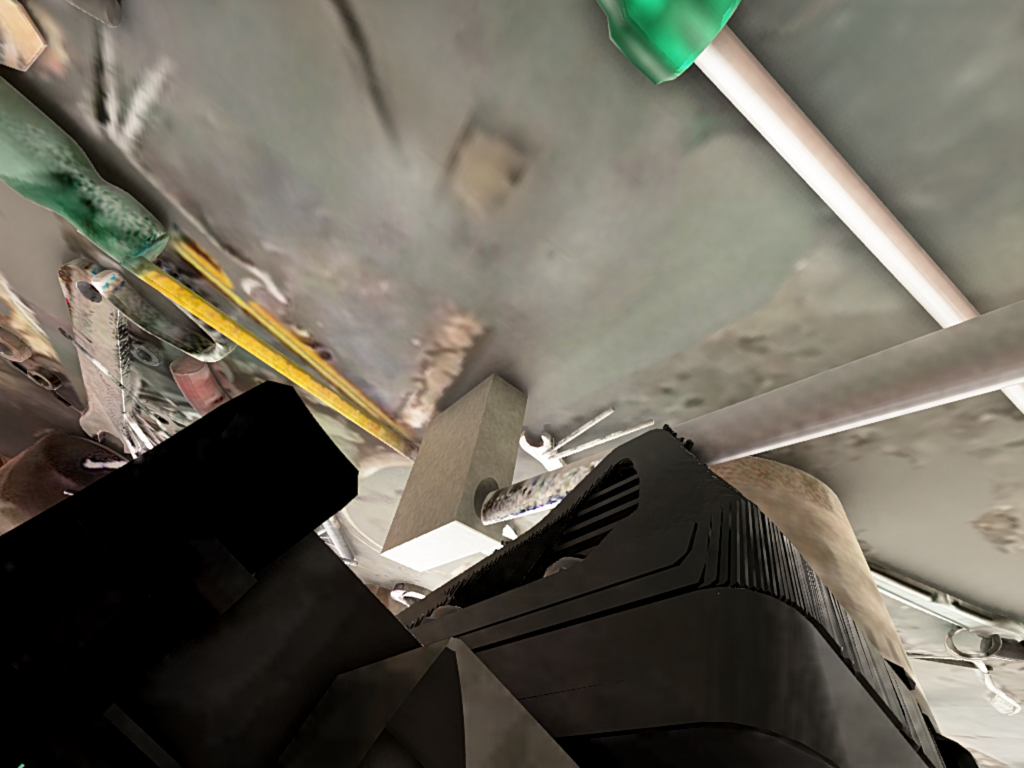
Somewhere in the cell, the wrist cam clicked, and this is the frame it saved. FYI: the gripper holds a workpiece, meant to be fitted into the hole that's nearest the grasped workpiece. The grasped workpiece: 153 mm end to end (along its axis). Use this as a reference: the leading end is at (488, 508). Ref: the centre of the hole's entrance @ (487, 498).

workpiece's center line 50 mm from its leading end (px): (581, 479)
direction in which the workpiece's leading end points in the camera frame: [-0.58, 0.38, 0.72]
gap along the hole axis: 1 mm
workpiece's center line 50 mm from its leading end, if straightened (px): (588, 464)
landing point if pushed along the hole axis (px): (486, 509)

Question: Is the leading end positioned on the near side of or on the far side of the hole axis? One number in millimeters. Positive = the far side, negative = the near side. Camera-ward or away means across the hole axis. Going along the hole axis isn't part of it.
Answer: -2

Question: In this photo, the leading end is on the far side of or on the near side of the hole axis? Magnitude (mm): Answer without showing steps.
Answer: near side, 2 mm

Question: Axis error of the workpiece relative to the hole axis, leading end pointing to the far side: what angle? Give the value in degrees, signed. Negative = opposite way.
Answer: 6

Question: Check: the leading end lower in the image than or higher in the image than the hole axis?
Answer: lower

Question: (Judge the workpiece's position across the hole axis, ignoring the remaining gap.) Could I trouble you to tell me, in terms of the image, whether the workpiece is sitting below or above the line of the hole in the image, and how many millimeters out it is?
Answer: Below, 4 mm

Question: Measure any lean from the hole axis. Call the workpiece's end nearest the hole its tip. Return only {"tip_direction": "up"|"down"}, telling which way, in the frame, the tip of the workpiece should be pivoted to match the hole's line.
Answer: {"tip_direction": "down"}

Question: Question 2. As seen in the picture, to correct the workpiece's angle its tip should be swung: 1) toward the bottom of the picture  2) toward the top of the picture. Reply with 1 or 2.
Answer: 1
